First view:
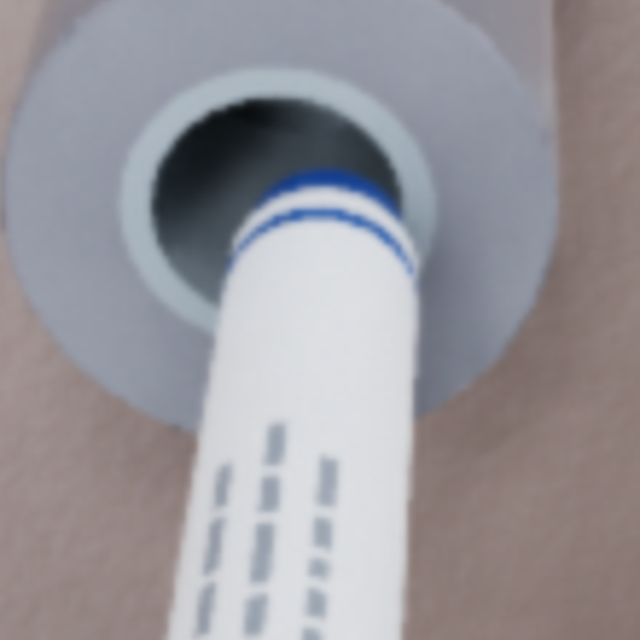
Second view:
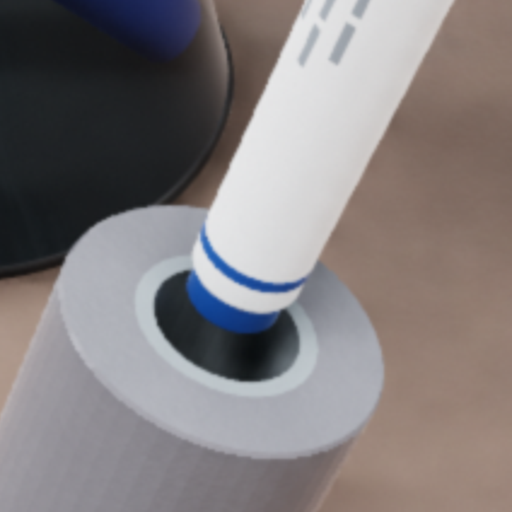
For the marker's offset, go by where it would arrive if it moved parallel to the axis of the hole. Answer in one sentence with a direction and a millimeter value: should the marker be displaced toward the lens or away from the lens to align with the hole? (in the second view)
It should be displaced 4.0 mm toward the lens.
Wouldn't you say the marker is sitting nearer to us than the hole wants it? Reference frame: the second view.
No
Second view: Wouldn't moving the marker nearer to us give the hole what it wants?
Yes
